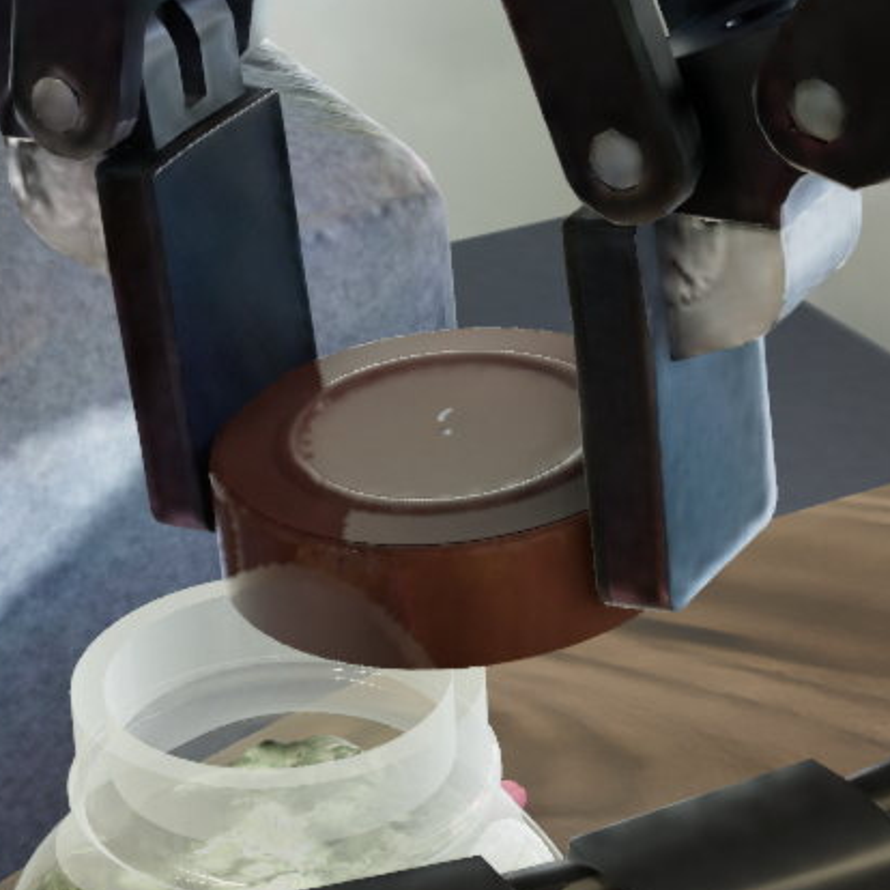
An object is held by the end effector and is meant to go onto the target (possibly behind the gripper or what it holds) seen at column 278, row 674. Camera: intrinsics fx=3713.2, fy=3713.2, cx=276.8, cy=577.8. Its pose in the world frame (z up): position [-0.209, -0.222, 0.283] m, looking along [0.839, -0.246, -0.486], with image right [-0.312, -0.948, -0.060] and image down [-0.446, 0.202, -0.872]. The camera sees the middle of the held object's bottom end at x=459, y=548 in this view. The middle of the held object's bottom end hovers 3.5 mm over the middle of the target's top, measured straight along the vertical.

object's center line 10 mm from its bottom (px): x=449, y=453
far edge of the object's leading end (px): x=448, y=438
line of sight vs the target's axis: 59°
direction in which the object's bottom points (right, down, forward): [0.11, 0.87, 0.49]
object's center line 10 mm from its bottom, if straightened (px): x=455, y=452
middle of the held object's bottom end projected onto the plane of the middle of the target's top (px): x=461, y=581
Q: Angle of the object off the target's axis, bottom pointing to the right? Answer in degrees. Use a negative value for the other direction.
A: 3
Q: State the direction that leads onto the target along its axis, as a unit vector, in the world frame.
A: [0.00, 0.00, -1.00]
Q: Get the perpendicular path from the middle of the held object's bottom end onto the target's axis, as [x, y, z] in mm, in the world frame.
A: [-9.4, 21.1, 0.0]
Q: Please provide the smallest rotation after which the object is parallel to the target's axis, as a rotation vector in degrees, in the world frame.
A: [3, -1, 0]
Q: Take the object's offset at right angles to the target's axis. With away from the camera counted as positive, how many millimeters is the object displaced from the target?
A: 15 mm
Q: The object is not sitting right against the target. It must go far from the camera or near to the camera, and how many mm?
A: Near to the camera, by 15 mm.
